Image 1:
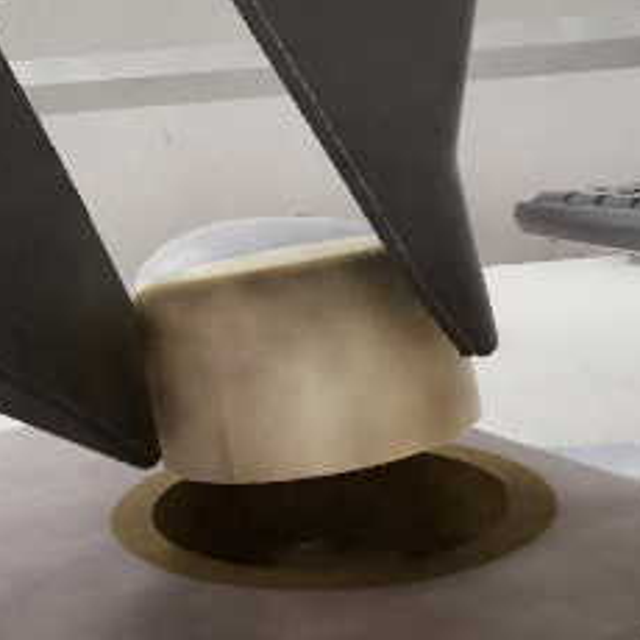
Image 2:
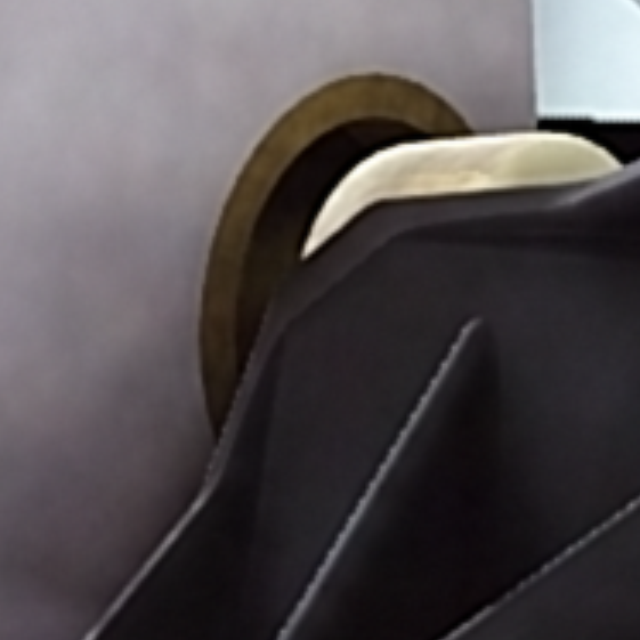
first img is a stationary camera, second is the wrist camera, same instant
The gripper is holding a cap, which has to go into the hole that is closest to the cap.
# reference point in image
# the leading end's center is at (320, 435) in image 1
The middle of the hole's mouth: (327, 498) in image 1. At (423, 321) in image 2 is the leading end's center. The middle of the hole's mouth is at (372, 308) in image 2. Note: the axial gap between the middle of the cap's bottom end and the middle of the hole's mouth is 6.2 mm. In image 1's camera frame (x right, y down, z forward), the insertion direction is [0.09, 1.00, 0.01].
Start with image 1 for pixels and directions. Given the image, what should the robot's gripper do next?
Swing the cap's rear end 6° right and 3° toward the camera, pivoting on its leading end. Then slide it straight in.
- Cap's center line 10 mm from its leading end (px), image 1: (299, 329)
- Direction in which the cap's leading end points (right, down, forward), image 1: [0.18, 0.98, -0.06]
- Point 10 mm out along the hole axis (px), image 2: (461, 320)
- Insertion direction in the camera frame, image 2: [-0.73, 0.05, 0.68]
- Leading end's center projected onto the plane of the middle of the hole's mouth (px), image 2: (369, 314)
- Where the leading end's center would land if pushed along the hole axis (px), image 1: (326, 501)
